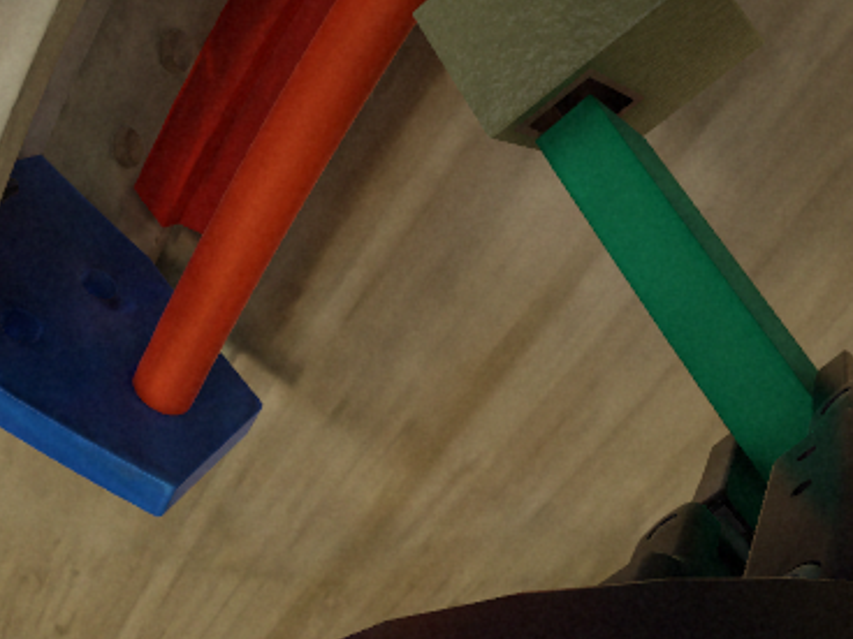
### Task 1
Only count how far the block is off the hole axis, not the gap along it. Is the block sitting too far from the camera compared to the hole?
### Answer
Yes
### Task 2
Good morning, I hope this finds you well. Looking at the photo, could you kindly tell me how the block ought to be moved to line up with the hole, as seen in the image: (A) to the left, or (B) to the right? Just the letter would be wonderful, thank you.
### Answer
B
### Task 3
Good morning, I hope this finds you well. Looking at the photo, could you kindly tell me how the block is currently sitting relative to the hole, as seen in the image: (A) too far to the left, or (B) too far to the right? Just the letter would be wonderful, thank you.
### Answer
A
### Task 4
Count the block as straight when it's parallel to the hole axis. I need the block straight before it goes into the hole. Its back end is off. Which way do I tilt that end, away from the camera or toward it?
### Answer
Away from the camera.
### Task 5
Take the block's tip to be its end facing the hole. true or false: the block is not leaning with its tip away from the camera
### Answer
false
